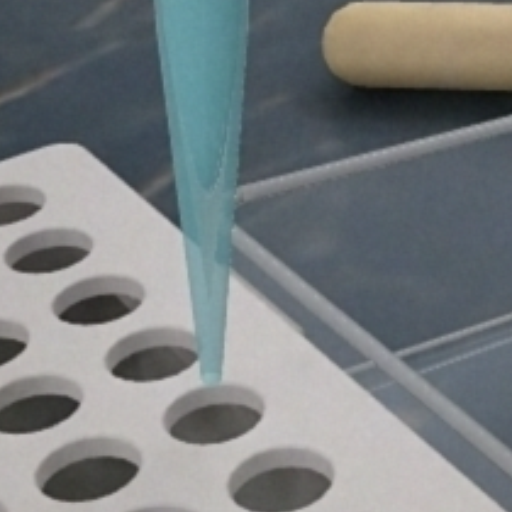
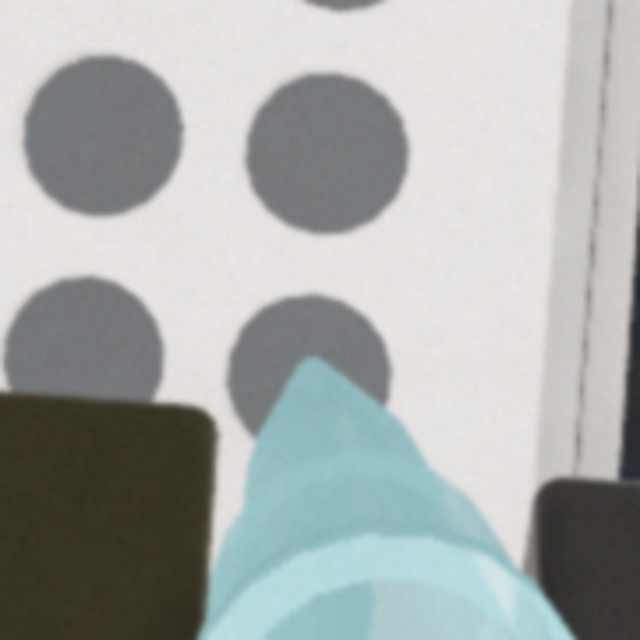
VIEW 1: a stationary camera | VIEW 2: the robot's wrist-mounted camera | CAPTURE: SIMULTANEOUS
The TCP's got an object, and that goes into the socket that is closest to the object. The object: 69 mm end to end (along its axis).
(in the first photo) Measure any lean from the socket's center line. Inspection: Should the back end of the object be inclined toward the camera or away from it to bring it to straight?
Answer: The back end should be inclined 4° away from the camera.

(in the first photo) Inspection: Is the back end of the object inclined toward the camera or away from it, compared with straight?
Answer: The back end is inclined 4° toward the camera.

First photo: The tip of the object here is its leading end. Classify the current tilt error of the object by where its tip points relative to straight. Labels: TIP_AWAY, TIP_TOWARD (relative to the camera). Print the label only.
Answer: TIP_AWAY

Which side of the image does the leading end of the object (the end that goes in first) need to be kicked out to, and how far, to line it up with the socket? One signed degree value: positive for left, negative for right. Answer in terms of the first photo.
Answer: -6°
